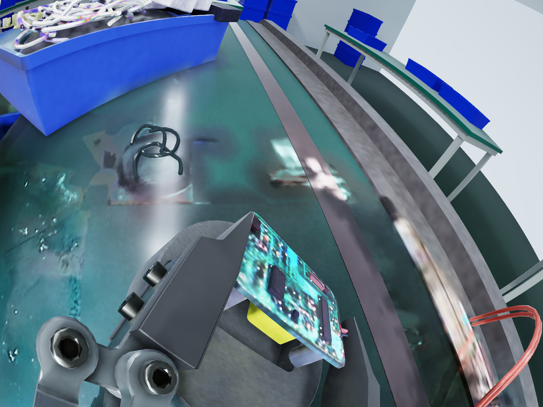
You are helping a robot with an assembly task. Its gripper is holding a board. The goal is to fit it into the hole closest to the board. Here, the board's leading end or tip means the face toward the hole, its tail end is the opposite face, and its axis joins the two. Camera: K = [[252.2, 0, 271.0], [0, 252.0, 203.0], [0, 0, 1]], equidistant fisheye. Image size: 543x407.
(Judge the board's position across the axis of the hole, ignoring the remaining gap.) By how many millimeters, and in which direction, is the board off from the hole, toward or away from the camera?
7 mm toward the camera
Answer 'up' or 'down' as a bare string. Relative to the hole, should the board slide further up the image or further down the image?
down
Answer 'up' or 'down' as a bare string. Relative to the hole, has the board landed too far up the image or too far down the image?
up
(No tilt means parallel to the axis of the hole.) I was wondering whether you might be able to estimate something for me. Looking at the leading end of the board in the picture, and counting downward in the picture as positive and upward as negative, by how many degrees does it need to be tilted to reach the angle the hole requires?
-4°
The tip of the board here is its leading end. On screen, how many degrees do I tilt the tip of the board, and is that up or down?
4°, up
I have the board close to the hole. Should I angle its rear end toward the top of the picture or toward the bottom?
Bottom
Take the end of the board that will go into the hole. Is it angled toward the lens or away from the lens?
Toward the lens
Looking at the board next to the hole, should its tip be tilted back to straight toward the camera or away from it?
Its tip should be tilted back away from the camera.
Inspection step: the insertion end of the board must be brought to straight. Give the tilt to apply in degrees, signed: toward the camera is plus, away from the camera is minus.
-5°
